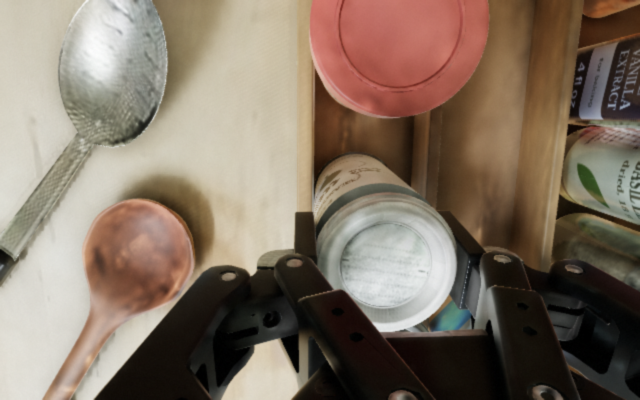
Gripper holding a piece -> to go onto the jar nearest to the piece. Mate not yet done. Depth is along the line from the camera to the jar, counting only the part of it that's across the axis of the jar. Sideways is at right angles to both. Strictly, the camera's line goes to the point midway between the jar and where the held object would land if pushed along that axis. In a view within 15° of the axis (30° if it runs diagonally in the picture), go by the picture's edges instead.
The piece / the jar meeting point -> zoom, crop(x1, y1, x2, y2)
crop(270, 150, 500, 380)
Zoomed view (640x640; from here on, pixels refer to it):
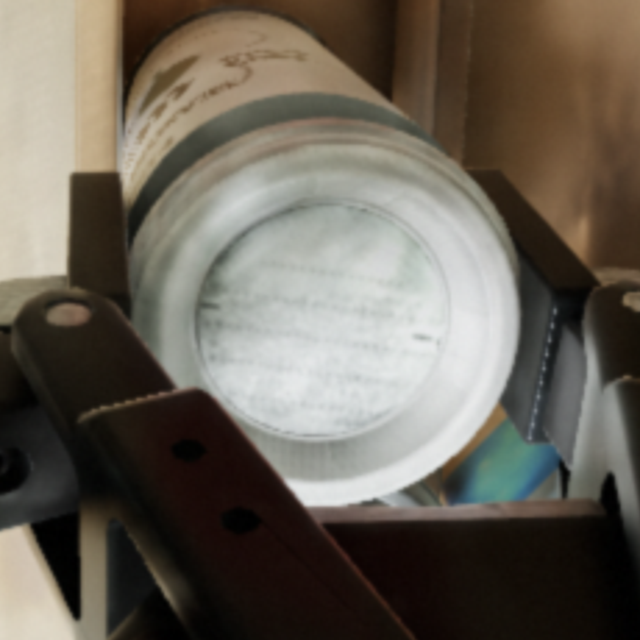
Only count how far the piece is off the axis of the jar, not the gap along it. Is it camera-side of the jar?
No.
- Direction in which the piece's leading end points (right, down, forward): [-0.03, -0.26, 0.96]
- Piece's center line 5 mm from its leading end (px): (325,330)
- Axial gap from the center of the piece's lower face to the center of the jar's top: 7.1 mm
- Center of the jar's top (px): (304,280)
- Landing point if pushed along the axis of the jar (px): (310,295)
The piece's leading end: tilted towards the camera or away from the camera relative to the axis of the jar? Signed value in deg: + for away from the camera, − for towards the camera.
-4.3
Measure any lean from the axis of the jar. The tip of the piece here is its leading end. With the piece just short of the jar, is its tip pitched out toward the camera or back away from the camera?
Out toward the camera
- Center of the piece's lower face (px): (318,313)
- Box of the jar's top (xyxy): [115, 93, 493, 455]
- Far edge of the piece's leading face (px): (386,478)
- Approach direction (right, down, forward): [0.01, -0.20, 0.98]
